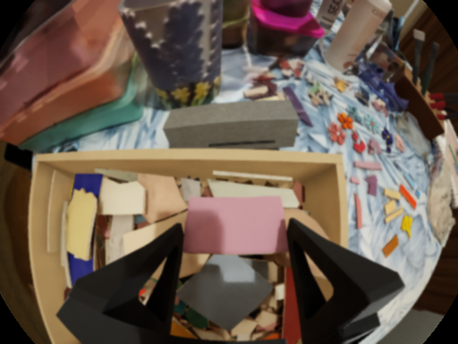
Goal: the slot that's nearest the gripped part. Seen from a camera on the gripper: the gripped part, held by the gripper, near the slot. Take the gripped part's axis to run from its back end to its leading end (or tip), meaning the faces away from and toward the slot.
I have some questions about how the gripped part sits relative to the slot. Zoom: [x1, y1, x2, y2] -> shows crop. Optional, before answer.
[100, 124, 320, 344]
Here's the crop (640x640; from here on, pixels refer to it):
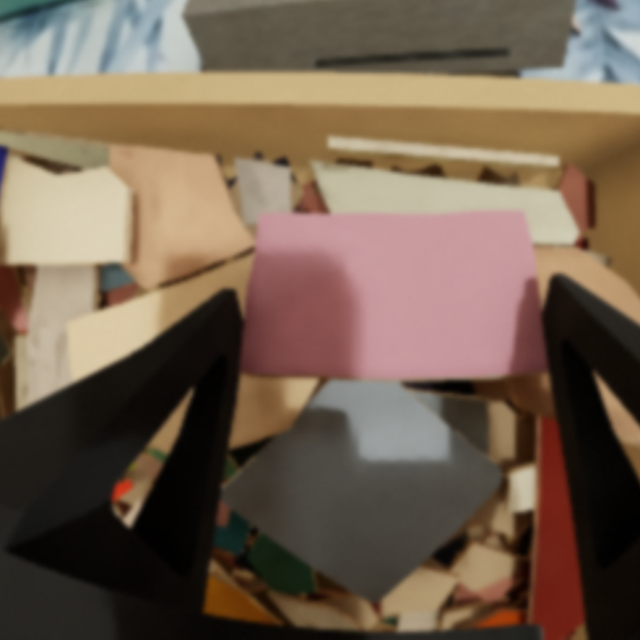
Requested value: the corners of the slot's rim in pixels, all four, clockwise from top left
[312, 60], [510, 47], [509, 56], [314, 68]
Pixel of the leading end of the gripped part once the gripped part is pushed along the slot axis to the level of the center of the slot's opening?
[389, 37]
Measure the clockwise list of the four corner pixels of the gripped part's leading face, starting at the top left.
[259, 212], [523, 207], [521, 214], [262, 218]
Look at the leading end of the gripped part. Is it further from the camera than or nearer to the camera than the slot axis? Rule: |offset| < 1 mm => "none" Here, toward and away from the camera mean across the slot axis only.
nearer
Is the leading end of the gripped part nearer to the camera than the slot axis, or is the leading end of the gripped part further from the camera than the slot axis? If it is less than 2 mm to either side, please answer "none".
nearer
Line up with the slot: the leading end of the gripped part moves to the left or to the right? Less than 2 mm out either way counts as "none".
right
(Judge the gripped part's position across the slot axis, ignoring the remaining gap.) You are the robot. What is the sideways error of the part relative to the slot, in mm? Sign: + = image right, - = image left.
-7.5 mm
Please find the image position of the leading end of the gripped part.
[391, 214]
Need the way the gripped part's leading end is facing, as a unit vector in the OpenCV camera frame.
[0.01, -0.79, 0.61]
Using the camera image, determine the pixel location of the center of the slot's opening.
[411, 57]
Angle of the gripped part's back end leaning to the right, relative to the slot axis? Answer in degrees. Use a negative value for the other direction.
0
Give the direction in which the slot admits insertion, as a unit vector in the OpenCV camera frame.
[0.01, -0.78, 0.62]
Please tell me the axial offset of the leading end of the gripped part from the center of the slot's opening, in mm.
69.2 mm
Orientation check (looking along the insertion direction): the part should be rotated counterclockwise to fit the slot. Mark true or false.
True
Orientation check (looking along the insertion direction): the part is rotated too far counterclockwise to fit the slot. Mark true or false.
False
